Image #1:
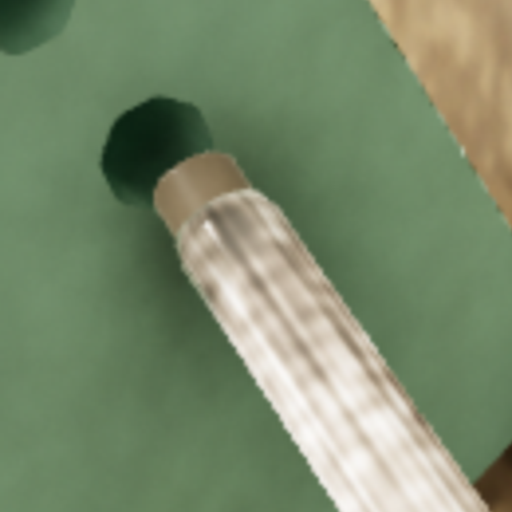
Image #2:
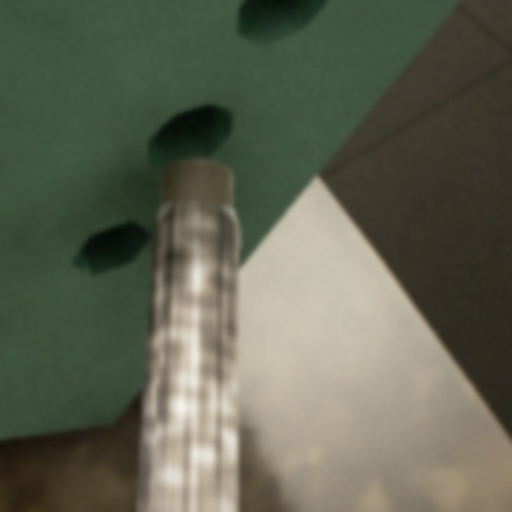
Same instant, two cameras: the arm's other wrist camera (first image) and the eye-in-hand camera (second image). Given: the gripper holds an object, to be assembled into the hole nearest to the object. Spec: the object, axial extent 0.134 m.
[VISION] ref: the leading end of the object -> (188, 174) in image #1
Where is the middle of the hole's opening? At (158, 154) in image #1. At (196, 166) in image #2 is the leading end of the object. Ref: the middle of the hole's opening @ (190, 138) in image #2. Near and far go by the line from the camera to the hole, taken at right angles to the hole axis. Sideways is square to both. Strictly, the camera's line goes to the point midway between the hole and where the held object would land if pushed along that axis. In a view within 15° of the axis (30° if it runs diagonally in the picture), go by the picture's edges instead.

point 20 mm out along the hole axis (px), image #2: (265, 271)
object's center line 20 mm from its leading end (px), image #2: (192, 331)
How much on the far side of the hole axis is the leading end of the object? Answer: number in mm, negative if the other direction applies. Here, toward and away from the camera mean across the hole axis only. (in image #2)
1.5
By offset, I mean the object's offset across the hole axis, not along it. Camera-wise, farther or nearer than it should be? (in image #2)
Farther
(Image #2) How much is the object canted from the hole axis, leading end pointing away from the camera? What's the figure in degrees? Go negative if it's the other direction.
-7
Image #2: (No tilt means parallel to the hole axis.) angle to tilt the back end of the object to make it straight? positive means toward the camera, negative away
+7°
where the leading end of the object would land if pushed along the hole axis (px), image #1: (173, 162)
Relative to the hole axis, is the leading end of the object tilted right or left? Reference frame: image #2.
right
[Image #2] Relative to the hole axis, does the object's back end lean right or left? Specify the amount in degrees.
left, 28 degrees
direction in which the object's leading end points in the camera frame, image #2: [0.05, -0.93, 0.36]
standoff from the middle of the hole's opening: 2.9 mm
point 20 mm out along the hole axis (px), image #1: (271, 238)
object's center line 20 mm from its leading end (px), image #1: (299, 340)
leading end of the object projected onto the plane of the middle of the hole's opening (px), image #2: (186, 148)
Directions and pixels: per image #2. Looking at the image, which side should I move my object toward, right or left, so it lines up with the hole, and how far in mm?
Right, 0.9 mm
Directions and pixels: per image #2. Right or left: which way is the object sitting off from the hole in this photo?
left
